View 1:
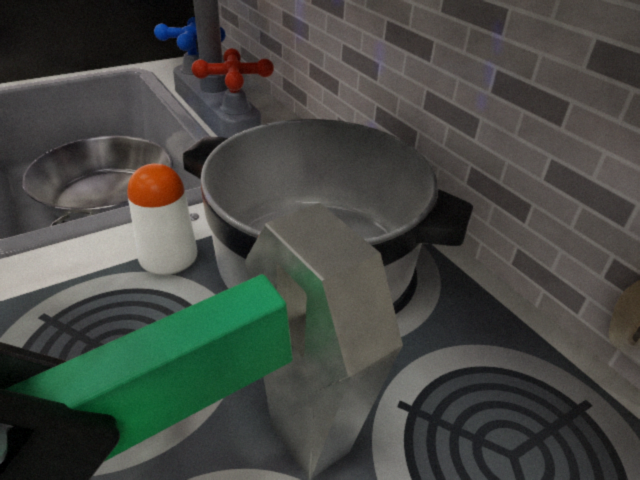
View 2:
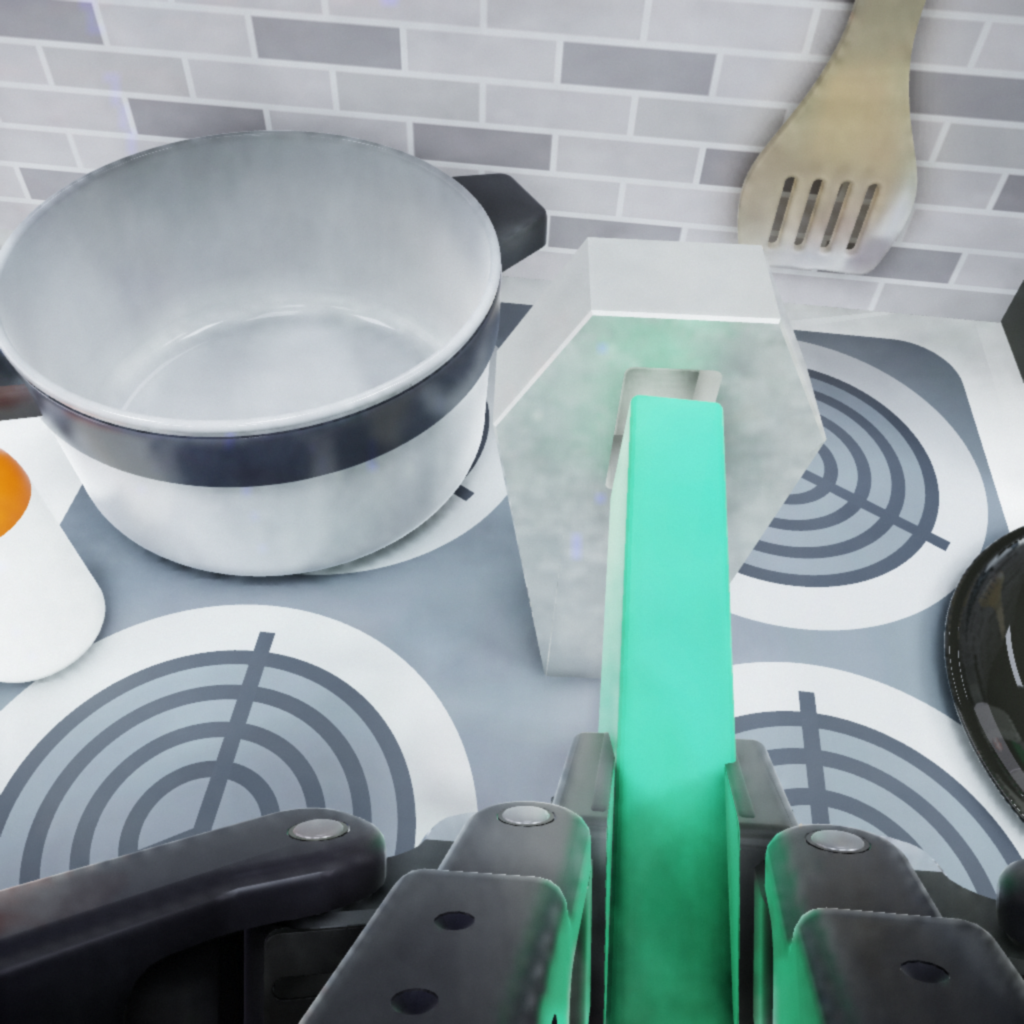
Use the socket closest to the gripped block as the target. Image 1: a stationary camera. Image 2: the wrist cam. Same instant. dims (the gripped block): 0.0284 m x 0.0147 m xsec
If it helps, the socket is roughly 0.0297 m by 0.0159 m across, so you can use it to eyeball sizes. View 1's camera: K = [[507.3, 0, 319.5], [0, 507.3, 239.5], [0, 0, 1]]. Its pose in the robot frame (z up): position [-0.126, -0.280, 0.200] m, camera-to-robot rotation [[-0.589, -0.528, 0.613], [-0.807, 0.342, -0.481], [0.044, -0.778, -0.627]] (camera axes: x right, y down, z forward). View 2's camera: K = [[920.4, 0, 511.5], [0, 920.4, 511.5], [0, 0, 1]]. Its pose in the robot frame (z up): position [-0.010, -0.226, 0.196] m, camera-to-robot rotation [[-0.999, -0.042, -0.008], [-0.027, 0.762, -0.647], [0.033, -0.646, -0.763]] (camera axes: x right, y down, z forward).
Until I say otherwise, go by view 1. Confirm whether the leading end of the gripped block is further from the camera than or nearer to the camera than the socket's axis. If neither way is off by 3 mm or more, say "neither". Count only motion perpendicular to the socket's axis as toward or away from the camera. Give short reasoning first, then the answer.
View 1: leading end at [279, 317], socket at [290, 312]
View 2: leading end at [663, 451], socket at [660, 434]
Let g be the gap along the axis, d the offset away from view 1's camera, and s the offset downward in view 1
s ≈ 0.1 mm
In view 1 it looks 3.8 mm out along the axis: 0.92 g + 0.38 d = 3.8
In view 2 it looks 0.2 mm across the axis (right is positive): -0.78 d + 0.63 s = 0.2
Solving: g = 4.2 mm, d = -0.2 mm
So: neither
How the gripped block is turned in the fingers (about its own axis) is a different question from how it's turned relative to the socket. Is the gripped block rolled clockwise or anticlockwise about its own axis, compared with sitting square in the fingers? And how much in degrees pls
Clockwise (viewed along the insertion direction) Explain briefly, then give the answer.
Across its leading end, its midline runs from [268, 302] to [291, 334]
Square in the fingers, that would run from [269, 305] to [291, 331]
So it's rolled about 9° clockwise
So: 9° clockwise
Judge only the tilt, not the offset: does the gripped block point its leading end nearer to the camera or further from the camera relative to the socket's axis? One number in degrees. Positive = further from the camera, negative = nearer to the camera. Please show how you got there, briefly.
If it were straight, the gripped block would be seen about 69° from end-on
It's seen about 76° from end-on
Its tail end leans 76 - 69 = 7° further from the camera, so its leading end points nearer to the camera
So: -7
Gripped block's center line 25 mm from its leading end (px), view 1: [203, 355]
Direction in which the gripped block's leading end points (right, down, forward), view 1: [0.85, -0.37, 0.37]
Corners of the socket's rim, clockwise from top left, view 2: [625, 366], [724, 371], [690, 492], [604, 489]
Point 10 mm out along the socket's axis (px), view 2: [664, 476]
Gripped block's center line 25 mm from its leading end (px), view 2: [661, 576]
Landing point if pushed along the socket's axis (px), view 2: [661, 434]
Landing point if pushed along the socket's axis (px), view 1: [291, 312]
